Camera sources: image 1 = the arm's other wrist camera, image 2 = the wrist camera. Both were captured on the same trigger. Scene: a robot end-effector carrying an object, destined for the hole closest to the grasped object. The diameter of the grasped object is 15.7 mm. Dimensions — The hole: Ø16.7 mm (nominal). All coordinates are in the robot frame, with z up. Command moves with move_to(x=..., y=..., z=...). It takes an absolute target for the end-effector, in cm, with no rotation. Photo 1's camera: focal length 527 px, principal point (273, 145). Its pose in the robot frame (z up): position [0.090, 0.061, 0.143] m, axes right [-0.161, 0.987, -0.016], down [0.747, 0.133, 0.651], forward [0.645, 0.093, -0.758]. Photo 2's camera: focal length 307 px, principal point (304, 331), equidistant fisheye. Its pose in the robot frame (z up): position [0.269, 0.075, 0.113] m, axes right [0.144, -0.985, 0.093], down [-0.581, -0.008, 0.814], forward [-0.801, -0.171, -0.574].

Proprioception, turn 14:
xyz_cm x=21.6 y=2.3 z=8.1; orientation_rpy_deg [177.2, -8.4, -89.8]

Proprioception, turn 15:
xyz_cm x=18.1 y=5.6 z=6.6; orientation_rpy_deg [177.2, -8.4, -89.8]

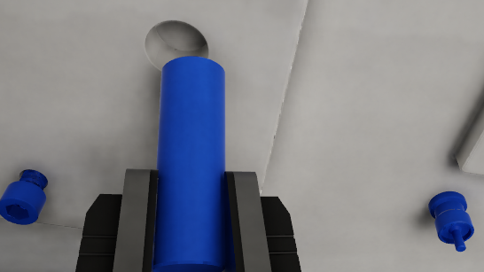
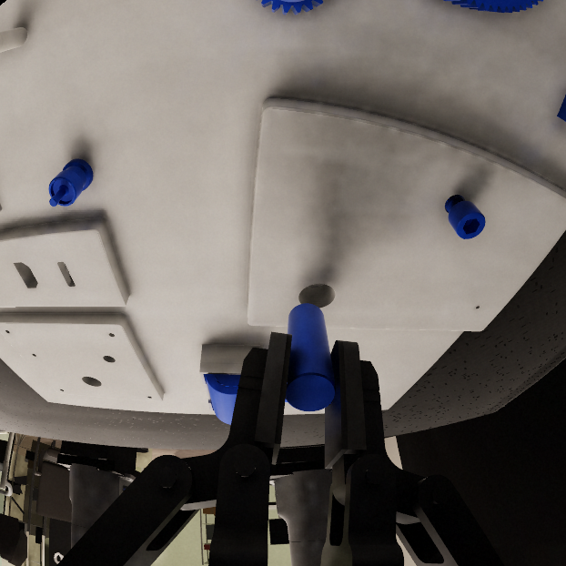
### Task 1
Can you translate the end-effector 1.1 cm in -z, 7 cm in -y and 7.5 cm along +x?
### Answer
move_to(x=25.6, y=-1.4, z=5.5)

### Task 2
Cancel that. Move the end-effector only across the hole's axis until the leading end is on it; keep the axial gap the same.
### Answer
move_to(x=18.3, y=5.0, z=6.6)
